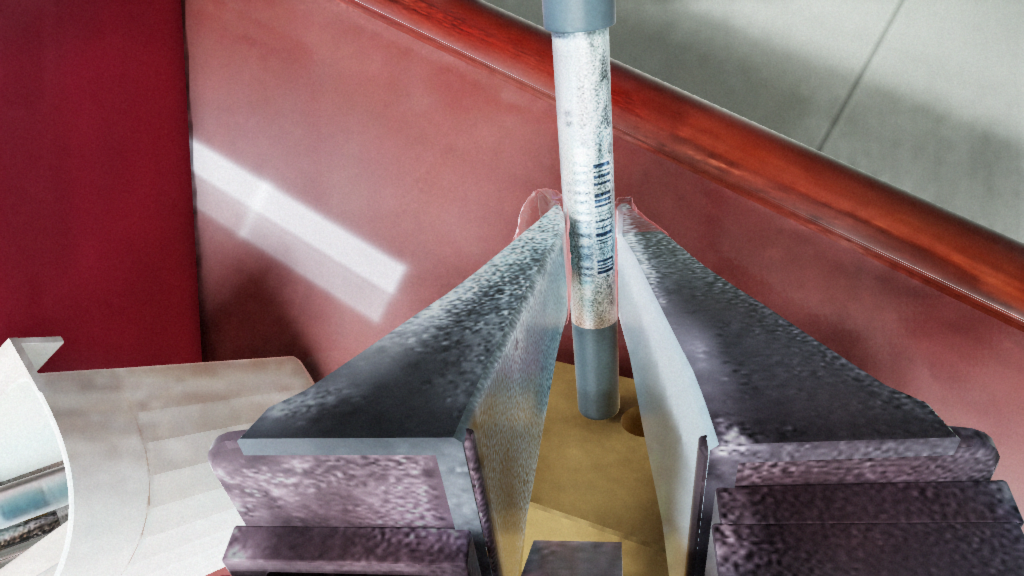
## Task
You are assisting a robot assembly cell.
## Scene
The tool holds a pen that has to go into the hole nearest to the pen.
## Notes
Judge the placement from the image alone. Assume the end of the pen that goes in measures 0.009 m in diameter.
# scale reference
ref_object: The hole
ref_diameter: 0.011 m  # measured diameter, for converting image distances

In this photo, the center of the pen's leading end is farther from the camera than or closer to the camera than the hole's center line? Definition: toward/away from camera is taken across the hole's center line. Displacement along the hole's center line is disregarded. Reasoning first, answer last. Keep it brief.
Leading end at (598, 409), hole at (647, 420)
Gap along the axis ≈ 2.2 mm
Pushed straight in, it lands at (599, 417)
Its miss has a component of 4.5 px farther from the camera
Scale that way ≈ 2.93 px/mm
Offset = 4.5 / 2.93 = 1.5 mm
Answer: farther

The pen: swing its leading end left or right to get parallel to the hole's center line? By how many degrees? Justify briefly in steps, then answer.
Leading end at (598, 409)
50 mm back along its center line: (587, 184)
If it were straight, that would be at (581, 184)
The difference has a component of 6.2 px right
At about 5.56 px/mm, that's 6.2 / 5.56 = 1.1 mm
Its rear end leans asin(1.1 / 50) = 1° that way, so its leading end points left
Answer: right, 1 deg

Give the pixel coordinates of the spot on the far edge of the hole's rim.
(646, 404)

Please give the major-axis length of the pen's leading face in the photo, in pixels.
42 px

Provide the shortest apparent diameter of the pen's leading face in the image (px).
25 px

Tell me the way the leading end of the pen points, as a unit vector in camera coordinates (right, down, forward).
[0.09, 0.88, 0.47]

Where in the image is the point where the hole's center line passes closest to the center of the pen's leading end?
(647, 412)
